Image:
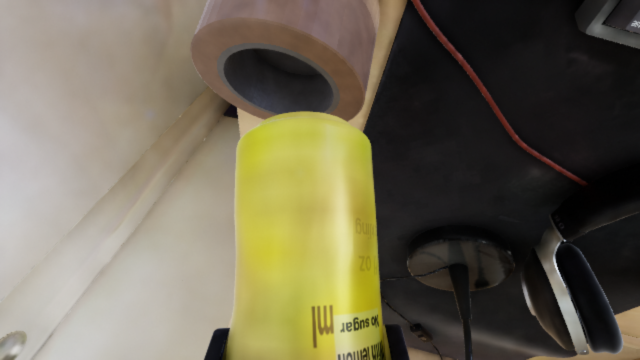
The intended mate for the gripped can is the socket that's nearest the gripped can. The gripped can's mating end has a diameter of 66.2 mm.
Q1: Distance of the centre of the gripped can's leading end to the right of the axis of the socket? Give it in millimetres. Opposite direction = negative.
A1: 19.9
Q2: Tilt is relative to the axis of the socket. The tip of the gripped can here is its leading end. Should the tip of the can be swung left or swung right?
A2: It should be swung right.
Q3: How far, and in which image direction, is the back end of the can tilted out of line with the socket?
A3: 12.4° to the right
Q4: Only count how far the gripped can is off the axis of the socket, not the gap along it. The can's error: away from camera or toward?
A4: Toward the camera.
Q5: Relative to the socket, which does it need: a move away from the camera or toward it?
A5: away
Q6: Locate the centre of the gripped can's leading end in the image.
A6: (304, 135)
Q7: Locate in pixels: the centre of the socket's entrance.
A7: (279, 88)
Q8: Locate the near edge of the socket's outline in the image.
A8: (284, 53)
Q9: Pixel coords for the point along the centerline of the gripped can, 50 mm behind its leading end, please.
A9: (305, 234)
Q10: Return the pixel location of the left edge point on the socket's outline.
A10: (223, 71)
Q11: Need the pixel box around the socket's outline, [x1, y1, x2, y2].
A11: [223, 48, 333, 117]
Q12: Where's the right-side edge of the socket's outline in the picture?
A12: (332, 104)
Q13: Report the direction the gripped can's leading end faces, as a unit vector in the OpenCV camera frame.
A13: [-0.02, -0.96, 0.27]
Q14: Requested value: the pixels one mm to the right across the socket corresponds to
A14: 1.7
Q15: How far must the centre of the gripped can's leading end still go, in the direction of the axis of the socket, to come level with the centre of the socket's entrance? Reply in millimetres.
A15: 34.8 mm
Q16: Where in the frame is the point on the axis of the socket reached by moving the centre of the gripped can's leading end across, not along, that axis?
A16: (264, 140)
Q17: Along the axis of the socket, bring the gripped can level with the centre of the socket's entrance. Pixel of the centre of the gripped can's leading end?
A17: (318, 77)
